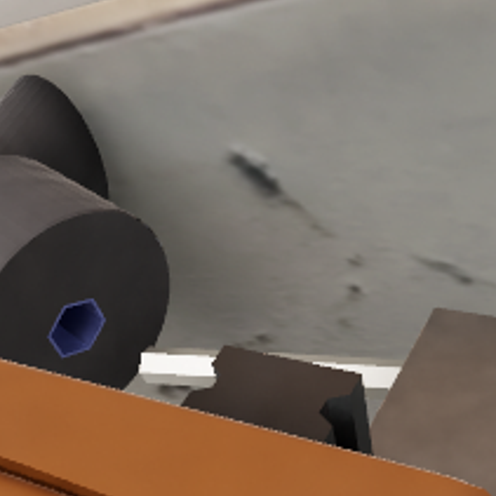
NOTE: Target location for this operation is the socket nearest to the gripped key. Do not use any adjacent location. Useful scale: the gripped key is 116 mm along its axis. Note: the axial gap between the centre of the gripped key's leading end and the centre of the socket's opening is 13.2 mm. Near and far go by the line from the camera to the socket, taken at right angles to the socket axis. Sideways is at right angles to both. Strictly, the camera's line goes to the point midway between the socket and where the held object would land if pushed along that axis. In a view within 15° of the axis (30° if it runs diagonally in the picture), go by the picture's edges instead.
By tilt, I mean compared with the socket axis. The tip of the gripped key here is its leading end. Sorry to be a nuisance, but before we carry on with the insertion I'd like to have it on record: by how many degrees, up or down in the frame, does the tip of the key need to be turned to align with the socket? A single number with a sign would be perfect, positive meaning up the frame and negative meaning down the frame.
+29°
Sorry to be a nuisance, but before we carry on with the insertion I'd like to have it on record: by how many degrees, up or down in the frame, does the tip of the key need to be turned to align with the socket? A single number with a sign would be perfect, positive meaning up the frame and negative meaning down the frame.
+29°
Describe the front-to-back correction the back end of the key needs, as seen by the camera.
Leaning toward the camera
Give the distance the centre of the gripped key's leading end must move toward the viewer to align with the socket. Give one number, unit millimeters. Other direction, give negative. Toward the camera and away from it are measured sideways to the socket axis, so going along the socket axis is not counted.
+8.2
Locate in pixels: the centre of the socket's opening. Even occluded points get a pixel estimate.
(77, 328)
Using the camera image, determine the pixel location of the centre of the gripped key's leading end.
(147, 364)
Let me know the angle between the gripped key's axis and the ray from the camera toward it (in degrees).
64
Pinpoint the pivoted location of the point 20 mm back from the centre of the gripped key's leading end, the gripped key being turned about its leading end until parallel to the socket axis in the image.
(217, 415)
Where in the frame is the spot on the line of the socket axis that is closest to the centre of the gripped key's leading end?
(118, 358)
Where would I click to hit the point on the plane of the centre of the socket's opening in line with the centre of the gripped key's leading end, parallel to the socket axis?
(106, 334)
